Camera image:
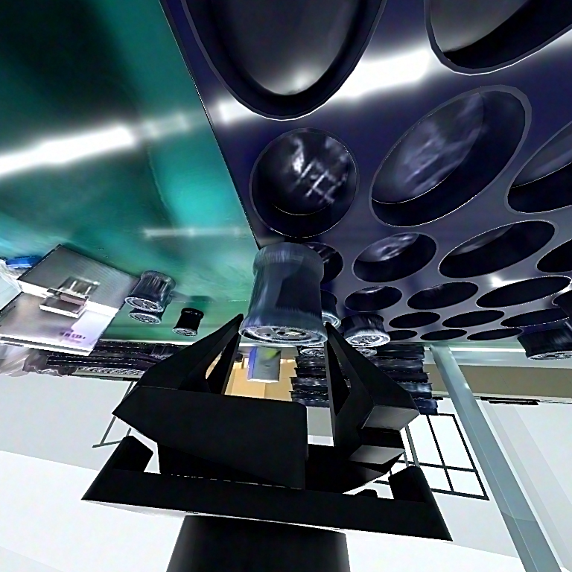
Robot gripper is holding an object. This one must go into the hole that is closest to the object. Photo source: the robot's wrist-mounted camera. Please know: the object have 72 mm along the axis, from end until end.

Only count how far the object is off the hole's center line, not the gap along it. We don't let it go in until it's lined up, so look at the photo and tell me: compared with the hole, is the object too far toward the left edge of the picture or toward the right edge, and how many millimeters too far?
Toward the left edge, 21 mm
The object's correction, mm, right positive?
21 mm
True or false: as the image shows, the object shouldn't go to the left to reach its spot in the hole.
True
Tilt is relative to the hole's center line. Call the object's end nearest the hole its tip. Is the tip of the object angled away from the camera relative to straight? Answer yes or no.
no
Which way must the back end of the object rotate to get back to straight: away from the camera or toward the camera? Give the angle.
Toward the camera, 6°
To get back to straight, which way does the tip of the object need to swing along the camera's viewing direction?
Away from the camera
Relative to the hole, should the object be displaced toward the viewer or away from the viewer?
Away from the viewer
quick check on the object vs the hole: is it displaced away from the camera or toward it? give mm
toward the camera, 13 mm
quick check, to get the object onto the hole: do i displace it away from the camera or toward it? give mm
away from the camera, 13 mm
